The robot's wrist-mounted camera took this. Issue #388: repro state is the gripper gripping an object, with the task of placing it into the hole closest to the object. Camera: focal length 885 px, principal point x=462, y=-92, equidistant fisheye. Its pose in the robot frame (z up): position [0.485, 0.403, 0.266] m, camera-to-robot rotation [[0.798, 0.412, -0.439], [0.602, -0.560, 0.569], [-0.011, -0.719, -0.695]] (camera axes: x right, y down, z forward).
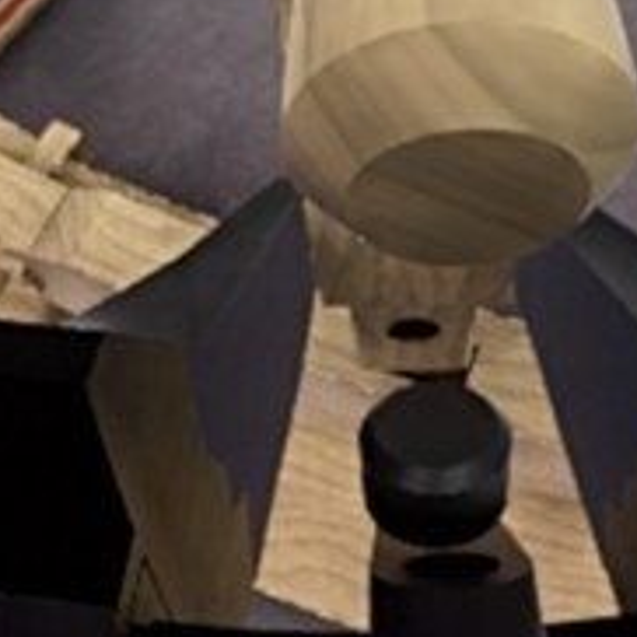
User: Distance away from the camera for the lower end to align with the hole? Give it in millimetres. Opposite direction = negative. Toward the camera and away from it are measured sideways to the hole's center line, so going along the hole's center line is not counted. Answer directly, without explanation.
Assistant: 3

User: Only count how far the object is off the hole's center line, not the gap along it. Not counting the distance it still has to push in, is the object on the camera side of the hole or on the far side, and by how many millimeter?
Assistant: On the camera side, 3 mm.

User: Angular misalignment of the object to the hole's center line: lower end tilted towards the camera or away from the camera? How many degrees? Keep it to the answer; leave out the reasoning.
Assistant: 7° towards

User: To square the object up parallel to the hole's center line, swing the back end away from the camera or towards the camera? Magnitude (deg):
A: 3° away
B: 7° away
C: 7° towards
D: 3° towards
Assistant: C

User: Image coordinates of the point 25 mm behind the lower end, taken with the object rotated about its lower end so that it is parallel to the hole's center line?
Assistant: x=404, y=307

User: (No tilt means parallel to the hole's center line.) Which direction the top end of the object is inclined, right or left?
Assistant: It is inclined to the right.

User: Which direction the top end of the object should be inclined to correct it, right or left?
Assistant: It should be inclined to the left.

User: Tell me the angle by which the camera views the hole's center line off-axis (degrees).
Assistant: 17

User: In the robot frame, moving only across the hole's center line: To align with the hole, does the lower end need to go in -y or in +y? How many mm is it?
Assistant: 2 mm +y

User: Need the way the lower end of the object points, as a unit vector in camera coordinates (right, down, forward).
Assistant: [-0.05, 0.80, 0.60]

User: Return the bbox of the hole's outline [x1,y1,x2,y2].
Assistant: [355, 315, 477, 394]

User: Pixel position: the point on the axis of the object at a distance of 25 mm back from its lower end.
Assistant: x=412, y=291

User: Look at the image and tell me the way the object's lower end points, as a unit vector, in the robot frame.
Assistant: [0.03, -0.14, -0.99]

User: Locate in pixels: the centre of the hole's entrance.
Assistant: x=416, y=354

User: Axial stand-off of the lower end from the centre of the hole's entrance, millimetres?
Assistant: Unclear at this size: roughly 2 to 23 mm. A closer look would help.

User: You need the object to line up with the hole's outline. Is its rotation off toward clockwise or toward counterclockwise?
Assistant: It's off toward counterclockwise.

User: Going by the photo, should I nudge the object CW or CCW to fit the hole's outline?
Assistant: Nudge it 22° CW.

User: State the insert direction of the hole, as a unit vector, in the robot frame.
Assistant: [0.00, 0.00, -1.00]

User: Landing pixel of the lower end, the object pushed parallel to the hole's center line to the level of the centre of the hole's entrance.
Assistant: x=416, y=366

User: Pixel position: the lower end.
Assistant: x=412, y=349
